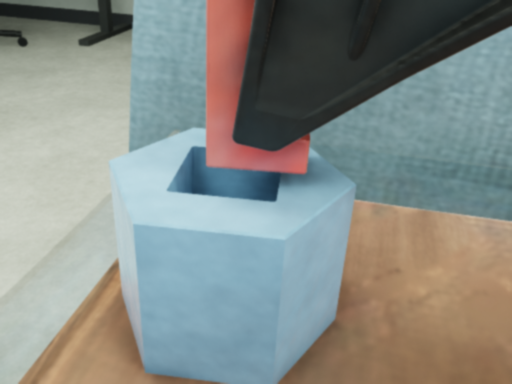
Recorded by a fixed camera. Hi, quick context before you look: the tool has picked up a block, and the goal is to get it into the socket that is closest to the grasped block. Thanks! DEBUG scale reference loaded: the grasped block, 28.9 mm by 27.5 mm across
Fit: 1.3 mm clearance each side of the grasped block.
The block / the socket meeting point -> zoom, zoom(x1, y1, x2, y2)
zoom(150, 80, 440, 370)
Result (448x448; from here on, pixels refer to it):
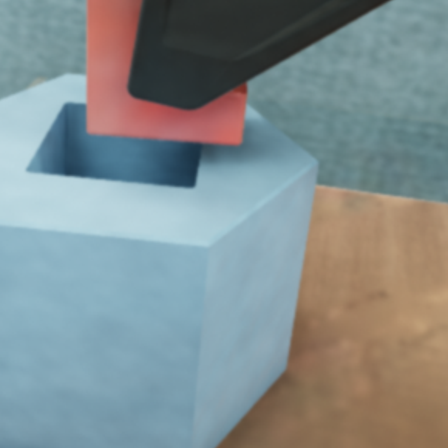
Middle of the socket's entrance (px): (123, 140)
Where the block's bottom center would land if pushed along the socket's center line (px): (166, 135)

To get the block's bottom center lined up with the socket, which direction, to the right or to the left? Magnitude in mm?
8.3 mm left

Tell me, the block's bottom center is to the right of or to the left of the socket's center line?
Right

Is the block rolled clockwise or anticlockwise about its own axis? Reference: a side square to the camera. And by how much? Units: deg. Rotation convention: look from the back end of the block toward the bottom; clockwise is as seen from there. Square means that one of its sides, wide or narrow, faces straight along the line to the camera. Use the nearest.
2 degrees clockwise

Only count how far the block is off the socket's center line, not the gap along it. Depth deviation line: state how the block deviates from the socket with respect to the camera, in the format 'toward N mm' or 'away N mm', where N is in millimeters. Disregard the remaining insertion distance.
away 3.0 mm

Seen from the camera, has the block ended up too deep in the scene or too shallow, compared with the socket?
Too deep
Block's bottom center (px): (168, 108)
